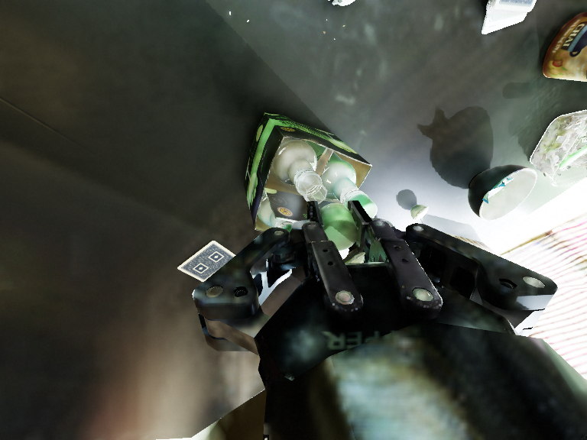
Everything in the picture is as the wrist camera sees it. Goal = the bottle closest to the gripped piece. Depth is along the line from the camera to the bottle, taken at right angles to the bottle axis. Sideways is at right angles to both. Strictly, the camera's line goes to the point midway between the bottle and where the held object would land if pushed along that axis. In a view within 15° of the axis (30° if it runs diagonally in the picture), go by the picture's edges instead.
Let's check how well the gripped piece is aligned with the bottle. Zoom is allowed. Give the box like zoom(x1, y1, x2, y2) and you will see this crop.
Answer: zoom(280, 150, 390, 260)
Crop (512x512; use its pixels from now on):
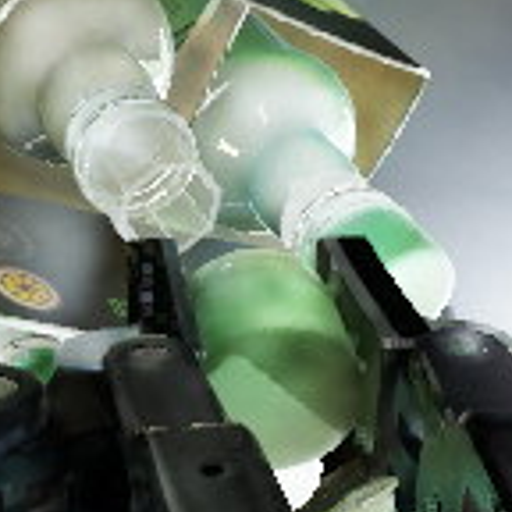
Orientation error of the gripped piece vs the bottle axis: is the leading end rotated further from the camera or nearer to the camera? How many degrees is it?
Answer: 13° further
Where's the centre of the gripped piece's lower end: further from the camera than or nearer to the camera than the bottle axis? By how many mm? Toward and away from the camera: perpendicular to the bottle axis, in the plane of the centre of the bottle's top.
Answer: 2 mm nearer
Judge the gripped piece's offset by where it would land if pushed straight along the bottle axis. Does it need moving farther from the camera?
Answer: Yes.
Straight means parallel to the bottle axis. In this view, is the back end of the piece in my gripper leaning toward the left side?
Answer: Yes
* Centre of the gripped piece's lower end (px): (249, 319)
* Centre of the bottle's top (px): (169, 210)
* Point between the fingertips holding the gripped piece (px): (242, 295)
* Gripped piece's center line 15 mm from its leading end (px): (266, 373)
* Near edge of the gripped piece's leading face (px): (212, 259)
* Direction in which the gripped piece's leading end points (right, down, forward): [-0.01, -0.52, 0.86]
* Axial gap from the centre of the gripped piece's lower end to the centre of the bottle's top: 38 mm
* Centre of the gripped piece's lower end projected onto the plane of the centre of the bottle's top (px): (167, 199)
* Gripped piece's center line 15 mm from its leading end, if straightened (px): (290, 379)
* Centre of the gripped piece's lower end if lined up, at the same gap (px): (251, 331)
